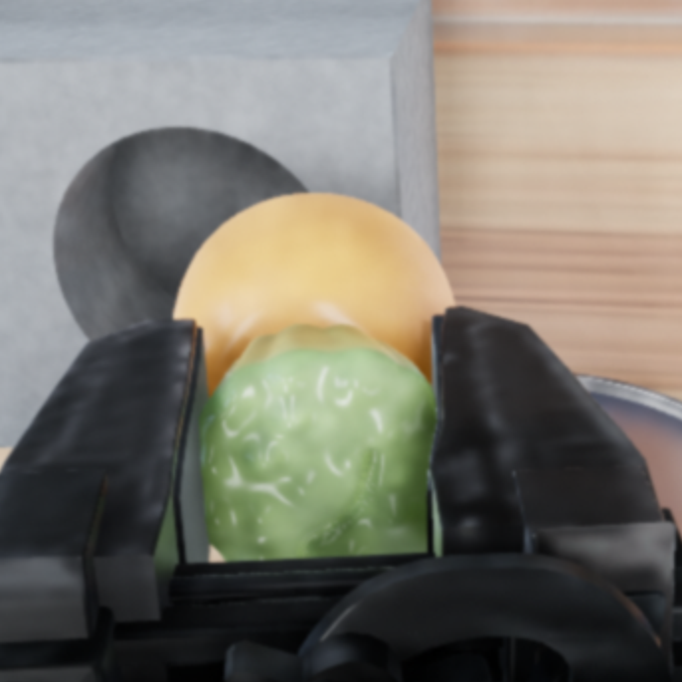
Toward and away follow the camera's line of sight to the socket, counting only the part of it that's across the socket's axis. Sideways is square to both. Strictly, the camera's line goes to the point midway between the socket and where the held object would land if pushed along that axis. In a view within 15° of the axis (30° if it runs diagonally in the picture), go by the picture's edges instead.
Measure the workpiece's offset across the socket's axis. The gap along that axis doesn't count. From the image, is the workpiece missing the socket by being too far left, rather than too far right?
No
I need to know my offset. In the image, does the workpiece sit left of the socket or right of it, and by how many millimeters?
Right of it, 18.5 mm
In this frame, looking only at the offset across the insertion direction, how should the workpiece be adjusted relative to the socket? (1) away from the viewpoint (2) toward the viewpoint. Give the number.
1
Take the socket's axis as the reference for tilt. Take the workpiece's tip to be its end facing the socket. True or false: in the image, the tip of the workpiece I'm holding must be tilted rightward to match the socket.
True
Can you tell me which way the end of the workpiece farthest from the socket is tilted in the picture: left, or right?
Right
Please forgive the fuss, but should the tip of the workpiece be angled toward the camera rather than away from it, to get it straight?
Yes
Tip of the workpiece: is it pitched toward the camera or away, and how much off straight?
Away, 6°
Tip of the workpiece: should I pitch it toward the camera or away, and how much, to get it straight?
Toward, 6°
